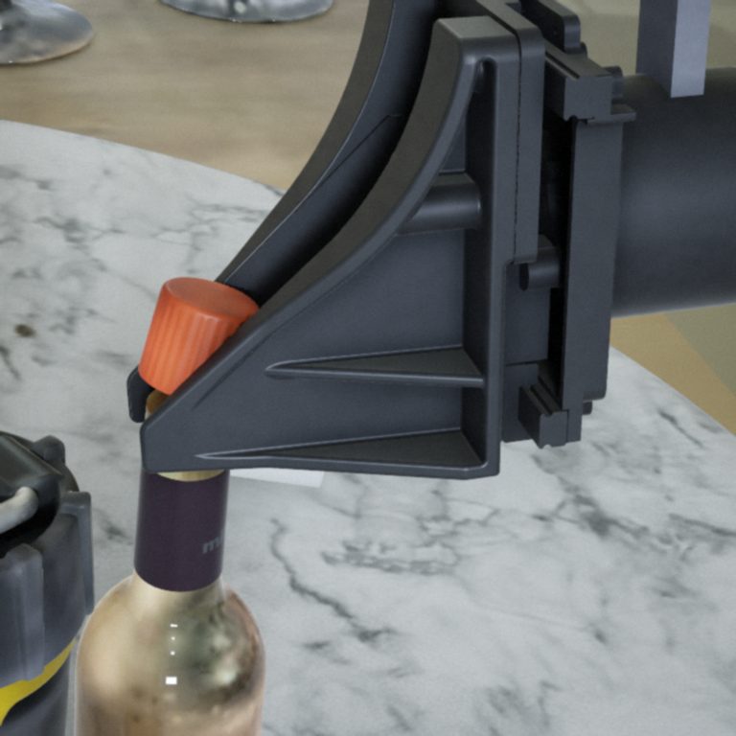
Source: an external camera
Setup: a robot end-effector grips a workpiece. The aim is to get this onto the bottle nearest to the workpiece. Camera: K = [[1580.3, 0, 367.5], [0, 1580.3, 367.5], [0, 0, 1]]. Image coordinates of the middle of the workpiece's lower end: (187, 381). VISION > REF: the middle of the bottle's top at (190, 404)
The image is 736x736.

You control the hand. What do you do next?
Swing the workpiece's tail end 11° to the left and 9° toward the viewer, pivoting on its lower end. Move the workpiece 1.0 mm to the right and 2.1 mm toward the viewer. Then push it straight on.
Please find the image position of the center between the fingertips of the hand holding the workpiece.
(136, 424)
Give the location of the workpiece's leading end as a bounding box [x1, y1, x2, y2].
[138, 359, 237, 404]
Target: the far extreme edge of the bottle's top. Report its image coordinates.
(191, 381)
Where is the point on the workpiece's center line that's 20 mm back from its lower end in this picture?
(209, 303)
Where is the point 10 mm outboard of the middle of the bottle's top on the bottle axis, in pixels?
(192, 368)
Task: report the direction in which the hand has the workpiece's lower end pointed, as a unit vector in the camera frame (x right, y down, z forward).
[-0.29, 0.90, 0.34]
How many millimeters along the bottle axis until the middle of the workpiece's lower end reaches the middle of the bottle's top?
5.0 mm
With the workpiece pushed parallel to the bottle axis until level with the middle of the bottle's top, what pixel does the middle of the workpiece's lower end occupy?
(186, 399)
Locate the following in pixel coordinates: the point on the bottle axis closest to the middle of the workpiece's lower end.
(191, 386)
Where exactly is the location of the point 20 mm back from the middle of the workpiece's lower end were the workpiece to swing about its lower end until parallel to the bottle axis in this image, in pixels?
(193, 306)
